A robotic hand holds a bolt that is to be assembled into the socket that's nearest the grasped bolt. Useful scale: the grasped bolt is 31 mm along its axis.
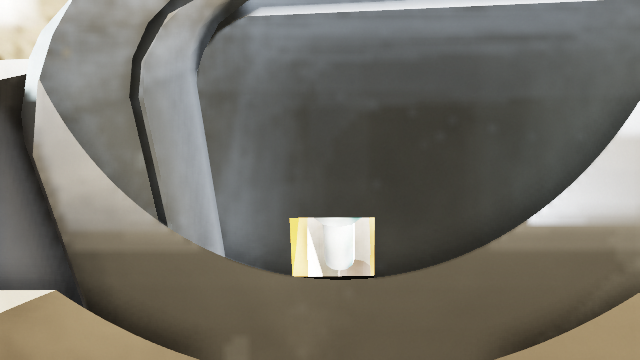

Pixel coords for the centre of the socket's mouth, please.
(355, 273)
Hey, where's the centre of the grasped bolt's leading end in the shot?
(339, 258)
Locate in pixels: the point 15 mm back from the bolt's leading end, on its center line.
(338, 228)
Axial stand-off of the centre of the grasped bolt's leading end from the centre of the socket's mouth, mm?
2.1 mm
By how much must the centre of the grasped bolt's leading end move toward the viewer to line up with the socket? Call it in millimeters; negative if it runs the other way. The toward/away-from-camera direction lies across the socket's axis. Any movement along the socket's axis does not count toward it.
5.0
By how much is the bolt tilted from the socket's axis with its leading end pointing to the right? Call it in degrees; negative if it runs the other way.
-1
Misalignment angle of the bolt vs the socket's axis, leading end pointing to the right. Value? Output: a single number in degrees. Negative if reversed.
-1
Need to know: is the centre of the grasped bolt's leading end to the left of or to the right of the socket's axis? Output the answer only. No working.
left
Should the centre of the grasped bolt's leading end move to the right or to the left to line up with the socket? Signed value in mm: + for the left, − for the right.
-5.5
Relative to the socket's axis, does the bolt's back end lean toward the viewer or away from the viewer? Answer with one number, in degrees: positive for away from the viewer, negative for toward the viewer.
2
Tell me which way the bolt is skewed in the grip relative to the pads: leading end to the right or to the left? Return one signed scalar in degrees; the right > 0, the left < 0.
0
